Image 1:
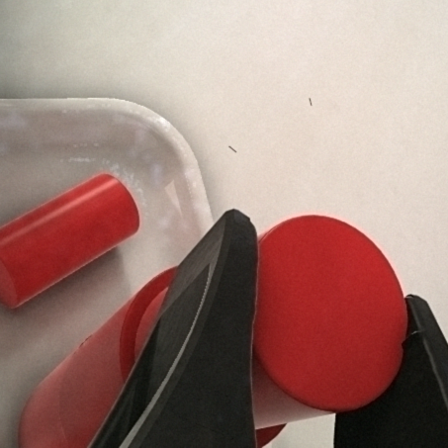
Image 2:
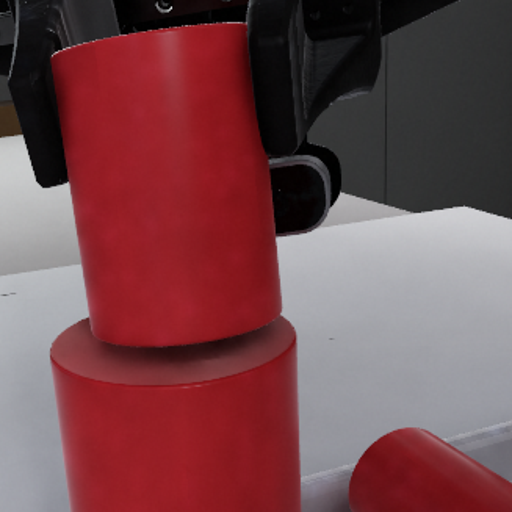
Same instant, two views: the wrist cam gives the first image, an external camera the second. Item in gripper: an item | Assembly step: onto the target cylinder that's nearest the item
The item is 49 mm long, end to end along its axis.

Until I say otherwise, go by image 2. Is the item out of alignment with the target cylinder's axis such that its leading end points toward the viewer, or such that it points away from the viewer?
toward

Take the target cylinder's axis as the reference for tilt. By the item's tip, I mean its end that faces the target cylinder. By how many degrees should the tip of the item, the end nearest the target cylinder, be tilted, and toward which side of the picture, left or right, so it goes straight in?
3° to the left

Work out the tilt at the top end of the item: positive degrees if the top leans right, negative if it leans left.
-3°

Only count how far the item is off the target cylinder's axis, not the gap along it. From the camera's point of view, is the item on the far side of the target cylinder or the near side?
The far side

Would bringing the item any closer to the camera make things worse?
No

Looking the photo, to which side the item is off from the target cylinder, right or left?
Right

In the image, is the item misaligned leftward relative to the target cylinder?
No

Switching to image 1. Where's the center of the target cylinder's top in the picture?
[216, 355]

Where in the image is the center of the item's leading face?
[208, 354]

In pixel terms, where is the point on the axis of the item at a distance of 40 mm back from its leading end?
[303, 318]

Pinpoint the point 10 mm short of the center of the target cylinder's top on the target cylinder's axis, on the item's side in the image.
[235, 342]

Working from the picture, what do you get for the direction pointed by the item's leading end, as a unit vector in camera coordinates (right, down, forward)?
[-0.50, 0.34, 0.79]

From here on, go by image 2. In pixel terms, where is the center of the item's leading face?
[186, 319]

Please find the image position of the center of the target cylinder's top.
[171, 335]

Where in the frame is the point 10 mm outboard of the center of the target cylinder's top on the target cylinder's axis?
[167, 283]

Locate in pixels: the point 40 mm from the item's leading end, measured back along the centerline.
[158, 96]

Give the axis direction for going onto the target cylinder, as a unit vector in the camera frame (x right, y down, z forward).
[0.09, 0.95, 0.31]

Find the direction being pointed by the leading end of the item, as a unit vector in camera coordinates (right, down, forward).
[0.14, 0.97, 0.22]

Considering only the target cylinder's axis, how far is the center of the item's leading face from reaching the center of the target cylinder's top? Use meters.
0.0025 m

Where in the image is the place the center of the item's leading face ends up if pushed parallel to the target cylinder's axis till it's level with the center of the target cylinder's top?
[187, 332]

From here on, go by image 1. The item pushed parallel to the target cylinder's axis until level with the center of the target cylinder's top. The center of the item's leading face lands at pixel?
[204, 357]

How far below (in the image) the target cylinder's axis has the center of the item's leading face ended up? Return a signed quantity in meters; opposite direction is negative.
+0.0010

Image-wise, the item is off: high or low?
Low
